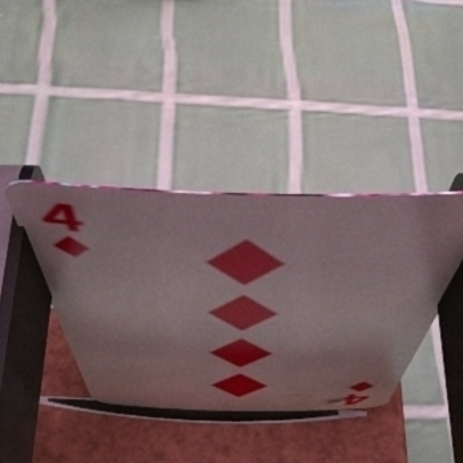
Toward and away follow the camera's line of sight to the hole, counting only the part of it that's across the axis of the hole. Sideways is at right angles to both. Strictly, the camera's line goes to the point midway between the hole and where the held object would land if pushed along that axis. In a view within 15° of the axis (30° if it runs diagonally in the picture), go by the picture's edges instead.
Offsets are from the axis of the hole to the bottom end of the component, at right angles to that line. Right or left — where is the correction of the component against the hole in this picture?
Left

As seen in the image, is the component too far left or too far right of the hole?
Too far right

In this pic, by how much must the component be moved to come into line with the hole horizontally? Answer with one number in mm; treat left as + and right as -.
+7.8 mm

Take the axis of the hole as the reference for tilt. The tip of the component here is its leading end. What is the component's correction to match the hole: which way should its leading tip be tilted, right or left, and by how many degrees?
Left, 6 degrees

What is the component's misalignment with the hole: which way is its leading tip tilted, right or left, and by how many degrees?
Right, 6 degrees
